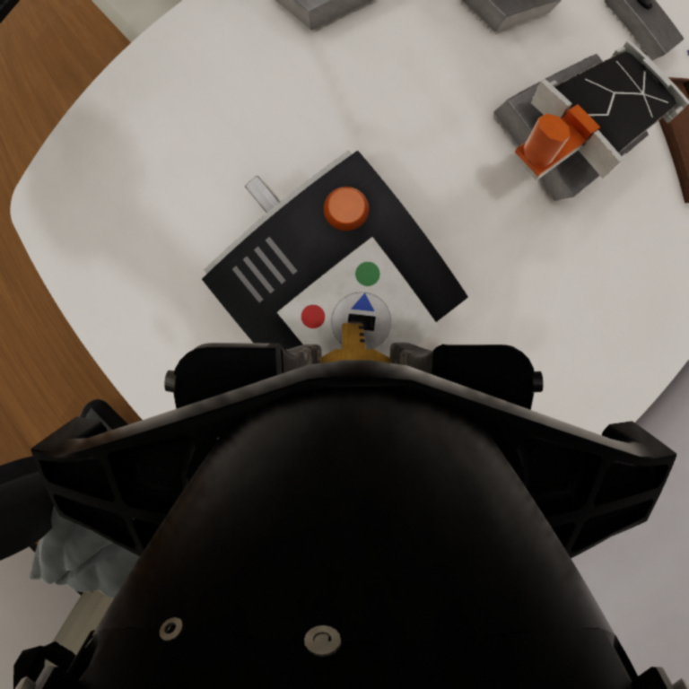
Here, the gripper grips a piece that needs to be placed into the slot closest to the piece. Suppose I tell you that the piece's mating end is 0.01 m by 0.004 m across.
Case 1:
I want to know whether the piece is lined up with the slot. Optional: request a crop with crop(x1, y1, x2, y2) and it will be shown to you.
crop(300, 290, 400, 390)
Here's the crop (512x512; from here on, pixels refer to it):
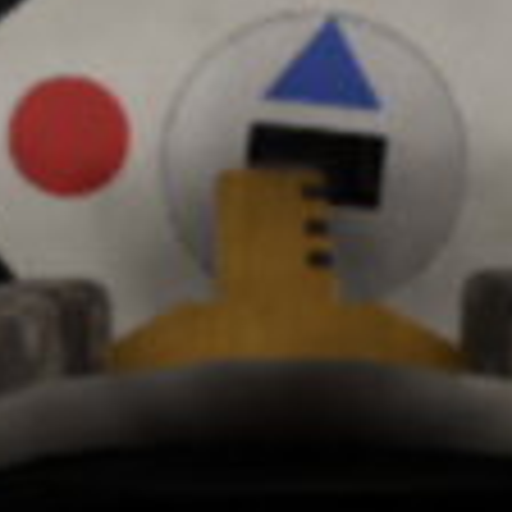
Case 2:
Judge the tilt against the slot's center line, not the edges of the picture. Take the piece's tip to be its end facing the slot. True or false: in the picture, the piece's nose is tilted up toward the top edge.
True
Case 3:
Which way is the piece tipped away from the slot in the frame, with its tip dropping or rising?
rising
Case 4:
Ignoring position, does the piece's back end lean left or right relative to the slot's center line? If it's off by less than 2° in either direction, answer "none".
none
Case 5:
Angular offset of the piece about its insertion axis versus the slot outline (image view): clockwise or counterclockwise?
counterclockwise
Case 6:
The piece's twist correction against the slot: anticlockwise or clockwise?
The twist correction is clockwise.
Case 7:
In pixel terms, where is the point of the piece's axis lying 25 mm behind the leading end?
(277, 332)
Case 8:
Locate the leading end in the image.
(267, 175)
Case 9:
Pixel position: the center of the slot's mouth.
(314, 165)
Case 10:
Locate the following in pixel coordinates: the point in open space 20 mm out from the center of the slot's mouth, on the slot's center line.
(327, 208)
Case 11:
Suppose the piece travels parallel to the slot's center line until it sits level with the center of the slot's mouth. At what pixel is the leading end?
(265, 164)
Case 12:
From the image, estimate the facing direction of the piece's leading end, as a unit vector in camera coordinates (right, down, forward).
[-0.02, -0.56, 0.83]
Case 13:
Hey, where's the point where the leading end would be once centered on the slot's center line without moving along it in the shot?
(318, 177)
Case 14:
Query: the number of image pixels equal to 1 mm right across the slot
10.3
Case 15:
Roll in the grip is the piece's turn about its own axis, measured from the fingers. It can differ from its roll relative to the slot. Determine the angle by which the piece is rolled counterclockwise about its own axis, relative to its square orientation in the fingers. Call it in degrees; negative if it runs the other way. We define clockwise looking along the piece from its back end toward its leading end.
-1
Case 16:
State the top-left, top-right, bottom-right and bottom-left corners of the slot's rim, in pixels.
(256, 128), (380, 141), (372, 202), (249, 190)
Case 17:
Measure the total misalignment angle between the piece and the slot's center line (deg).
20°
